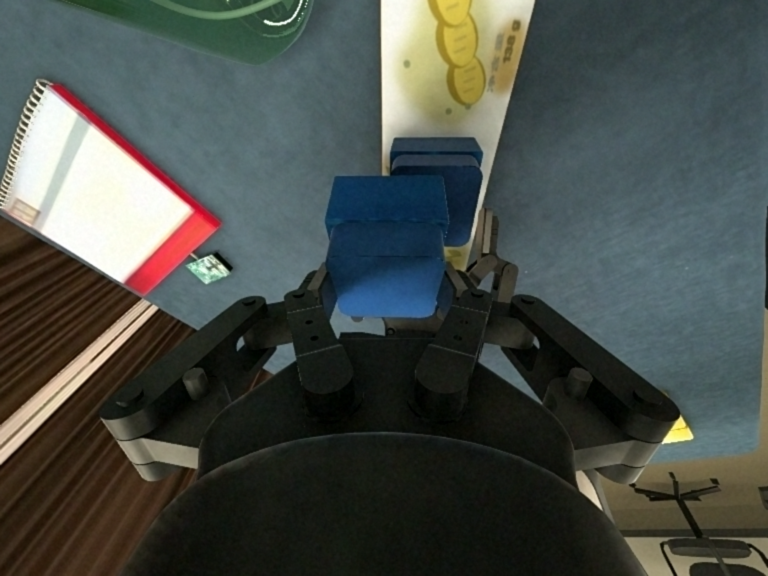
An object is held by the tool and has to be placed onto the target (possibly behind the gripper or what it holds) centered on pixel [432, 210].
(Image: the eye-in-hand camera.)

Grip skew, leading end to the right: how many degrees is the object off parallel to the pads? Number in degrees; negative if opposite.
2

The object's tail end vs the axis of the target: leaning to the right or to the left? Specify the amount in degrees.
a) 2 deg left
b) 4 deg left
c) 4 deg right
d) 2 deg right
c

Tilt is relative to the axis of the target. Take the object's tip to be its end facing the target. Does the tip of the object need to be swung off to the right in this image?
Yes.

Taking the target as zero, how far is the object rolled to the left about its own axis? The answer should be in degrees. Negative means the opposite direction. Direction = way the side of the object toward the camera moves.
-1

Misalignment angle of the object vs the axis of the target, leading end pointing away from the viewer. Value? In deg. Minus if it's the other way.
-14

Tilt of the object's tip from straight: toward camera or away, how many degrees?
Toward, 14°

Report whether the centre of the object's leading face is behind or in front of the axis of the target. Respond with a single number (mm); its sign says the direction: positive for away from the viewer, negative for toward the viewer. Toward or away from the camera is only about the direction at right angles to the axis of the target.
2.1

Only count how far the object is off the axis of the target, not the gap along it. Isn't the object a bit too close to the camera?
No
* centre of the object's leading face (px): [388, 218]
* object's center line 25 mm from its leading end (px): [387, 245]
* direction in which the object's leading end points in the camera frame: [0.03, -0.83, 0.56]
